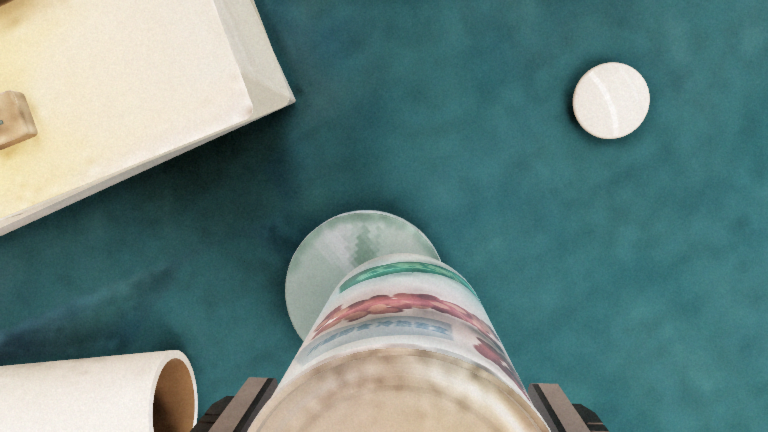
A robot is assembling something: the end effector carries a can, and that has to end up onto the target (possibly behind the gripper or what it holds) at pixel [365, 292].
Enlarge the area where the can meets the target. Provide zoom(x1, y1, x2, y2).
zoom(240, 42, 630, 432)
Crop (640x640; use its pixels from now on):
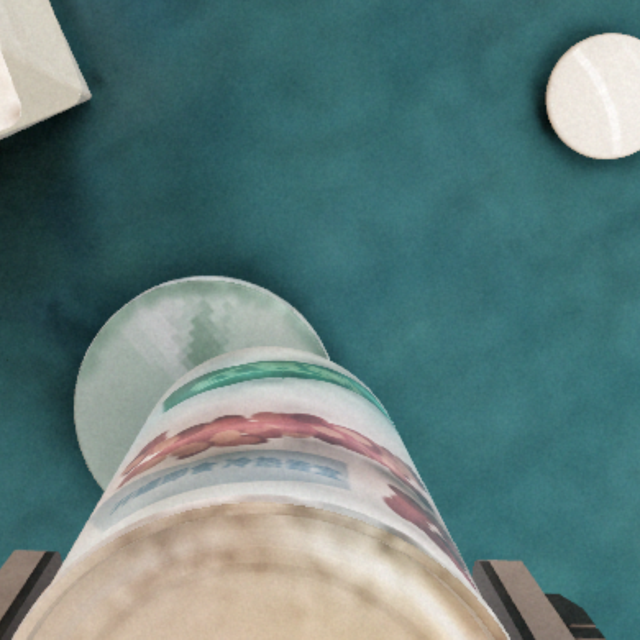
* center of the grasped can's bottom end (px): [268, 481]
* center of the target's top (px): [206, 411]
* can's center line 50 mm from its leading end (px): [268, 562]
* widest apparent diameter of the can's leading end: 273 px
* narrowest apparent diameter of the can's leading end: 265 px
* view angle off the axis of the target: 14°
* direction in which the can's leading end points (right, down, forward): [0.04, -0.09, 1.00]
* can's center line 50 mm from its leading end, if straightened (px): [268, 564]
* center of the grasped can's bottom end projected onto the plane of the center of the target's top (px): [268, 468]
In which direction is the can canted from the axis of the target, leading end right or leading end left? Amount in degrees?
0°
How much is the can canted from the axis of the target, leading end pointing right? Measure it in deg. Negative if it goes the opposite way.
0
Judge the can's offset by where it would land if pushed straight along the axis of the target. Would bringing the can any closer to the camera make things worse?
No
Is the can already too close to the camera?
No
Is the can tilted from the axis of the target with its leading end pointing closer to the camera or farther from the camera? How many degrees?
farther, 1°
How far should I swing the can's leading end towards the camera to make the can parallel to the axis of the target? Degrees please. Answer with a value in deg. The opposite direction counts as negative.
1
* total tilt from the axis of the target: 1°
